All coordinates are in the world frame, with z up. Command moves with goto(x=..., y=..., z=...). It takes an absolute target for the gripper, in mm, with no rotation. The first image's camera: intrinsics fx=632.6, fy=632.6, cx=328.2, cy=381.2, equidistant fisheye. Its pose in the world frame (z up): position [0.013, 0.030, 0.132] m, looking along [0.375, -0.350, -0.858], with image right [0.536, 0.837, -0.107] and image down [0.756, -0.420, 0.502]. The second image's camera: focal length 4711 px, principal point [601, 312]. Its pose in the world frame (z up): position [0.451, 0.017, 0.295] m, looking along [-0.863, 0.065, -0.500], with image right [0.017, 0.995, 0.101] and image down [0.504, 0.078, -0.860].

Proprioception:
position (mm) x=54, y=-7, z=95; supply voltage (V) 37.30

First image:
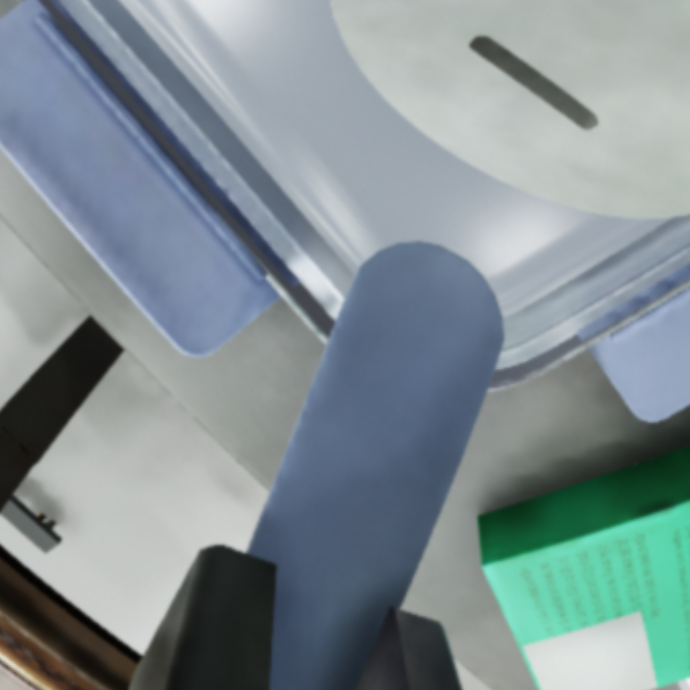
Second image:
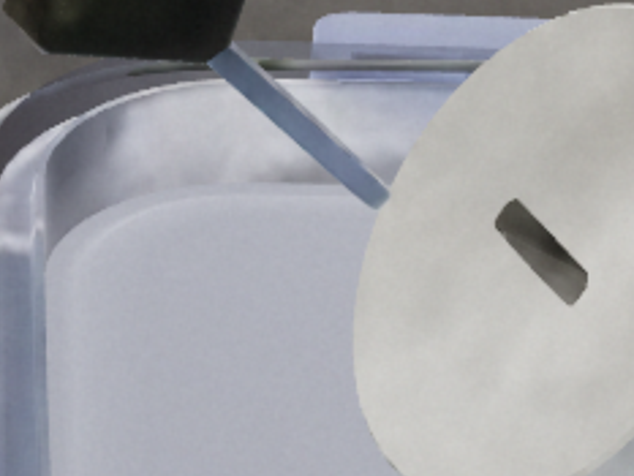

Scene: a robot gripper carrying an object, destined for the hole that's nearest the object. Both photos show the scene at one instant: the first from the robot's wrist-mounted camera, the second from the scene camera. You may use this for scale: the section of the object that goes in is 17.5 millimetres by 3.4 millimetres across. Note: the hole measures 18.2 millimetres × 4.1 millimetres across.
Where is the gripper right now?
x=54, y=-7, z=95
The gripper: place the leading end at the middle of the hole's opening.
goto(x=44, y=12, z=83)
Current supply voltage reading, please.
37.30 V
